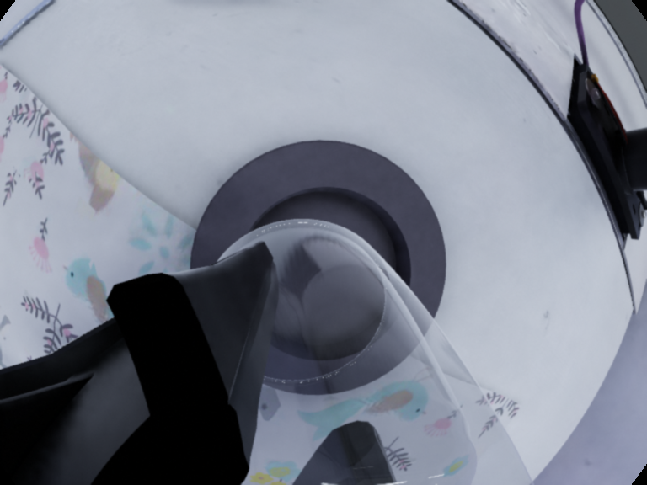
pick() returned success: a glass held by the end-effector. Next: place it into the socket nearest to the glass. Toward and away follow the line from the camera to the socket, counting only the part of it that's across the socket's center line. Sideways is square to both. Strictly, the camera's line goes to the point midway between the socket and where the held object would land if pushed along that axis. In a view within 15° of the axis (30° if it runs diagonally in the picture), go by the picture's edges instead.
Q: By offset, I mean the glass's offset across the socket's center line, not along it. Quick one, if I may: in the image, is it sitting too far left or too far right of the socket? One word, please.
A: left
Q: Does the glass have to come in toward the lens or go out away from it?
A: in
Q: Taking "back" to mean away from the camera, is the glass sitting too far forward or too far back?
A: too far back
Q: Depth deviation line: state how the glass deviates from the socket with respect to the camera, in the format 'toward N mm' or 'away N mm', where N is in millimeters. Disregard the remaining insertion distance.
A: away 3.7 mm
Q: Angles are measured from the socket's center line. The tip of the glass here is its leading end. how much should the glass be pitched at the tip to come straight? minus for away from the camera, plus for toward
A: -11.4°
